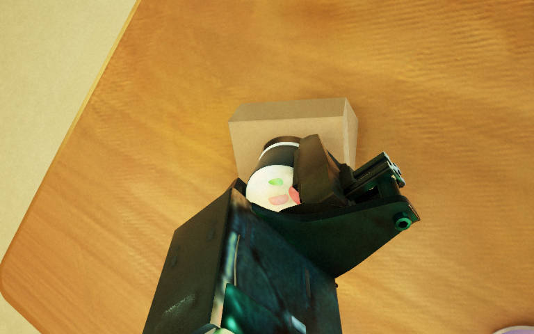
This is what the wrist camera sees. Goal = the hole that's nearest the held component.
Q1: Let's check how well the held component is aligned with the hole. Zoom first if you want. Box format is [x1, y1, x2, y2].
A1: [200, 100, 360, 260]
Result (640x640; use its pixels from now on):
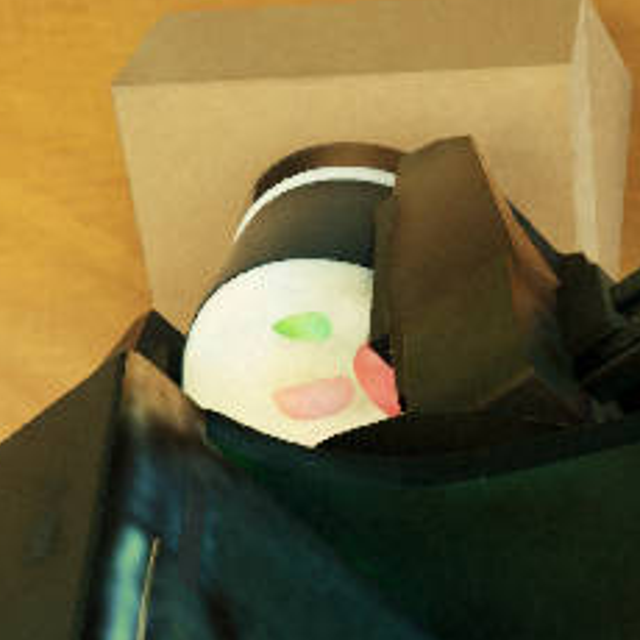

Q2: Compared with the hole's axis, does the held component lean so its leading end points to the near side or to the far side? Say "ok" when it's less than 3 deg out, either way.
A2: Far side

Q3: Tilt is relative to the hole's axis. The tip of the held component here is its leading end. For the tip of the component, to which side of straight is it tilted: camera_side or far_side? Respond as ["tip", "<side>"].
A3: ["tip", "far_side"]

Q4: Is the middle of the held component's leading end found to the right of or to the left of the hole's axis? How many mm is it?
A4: 0 mm
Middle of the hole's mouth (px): (372, 270)
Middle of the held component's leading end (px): (366, 289)
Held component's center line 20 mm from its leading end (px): (344, 368)
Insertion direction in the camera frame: [0.21, -0.49, 0.84]
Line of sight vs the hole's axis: 31.3 deg
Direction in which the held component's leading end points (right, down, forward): [0.17, -0.42, 0.89]
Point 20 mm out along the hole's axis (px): (344, 358)
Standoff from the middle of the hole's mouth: 4 mm
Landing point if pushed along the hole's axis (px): (371, 271)
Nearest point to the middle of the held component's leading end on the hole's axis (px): (367, 288)
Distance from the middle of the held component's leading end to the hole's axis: 0 mm
